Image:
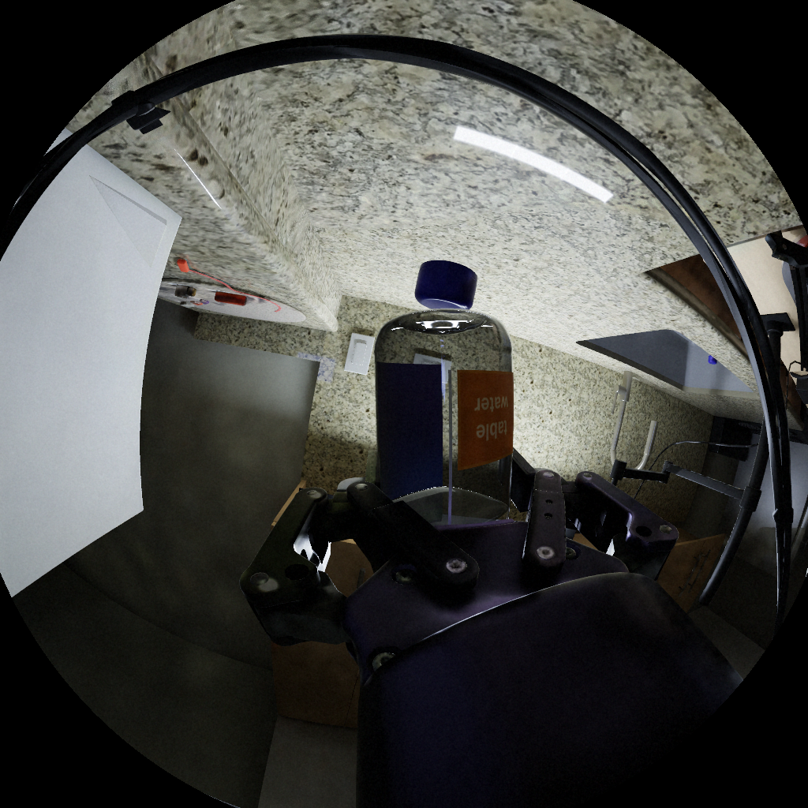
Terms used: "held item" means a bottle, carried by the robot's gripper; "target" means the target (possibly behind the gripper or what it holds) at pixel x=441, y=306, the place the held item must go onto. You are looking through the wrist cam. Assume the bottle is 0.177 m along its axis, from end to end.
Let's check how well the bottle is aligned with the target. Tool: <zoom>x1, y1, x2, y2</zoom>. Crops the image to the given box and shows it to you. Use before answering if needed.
<zoom>290, 210, 580, 500</zoom>
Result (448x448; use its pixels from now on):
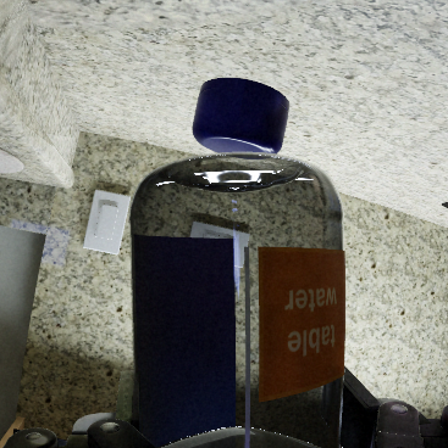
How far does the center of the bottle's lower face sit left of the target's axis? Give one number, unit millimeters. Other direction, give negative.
-1.7
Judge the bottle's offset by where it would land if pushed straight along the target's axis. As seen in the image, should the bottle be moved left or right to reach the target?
Left
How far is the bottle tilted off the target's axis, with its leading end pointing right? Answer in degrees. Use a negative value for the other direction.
-13.2
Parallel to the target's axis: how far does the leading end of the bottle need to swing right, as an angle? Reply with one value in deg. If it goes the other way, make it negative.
+13.2
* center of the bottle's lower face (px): (235, 170)
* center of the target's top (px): (234, 149)
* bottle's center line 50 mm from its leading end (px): (238, 322)
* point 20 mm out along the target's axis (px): (222, 207)
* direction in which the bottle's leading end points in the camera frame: [-0.02, -1.00, -0.06]
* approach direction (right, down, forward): [0.21, -0.98, -0.07]
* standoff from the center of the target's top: 7.1 mm
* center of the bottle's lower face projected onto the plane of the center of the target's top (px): (239, 150)
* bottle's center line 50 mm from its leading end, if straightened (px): (203, 319)
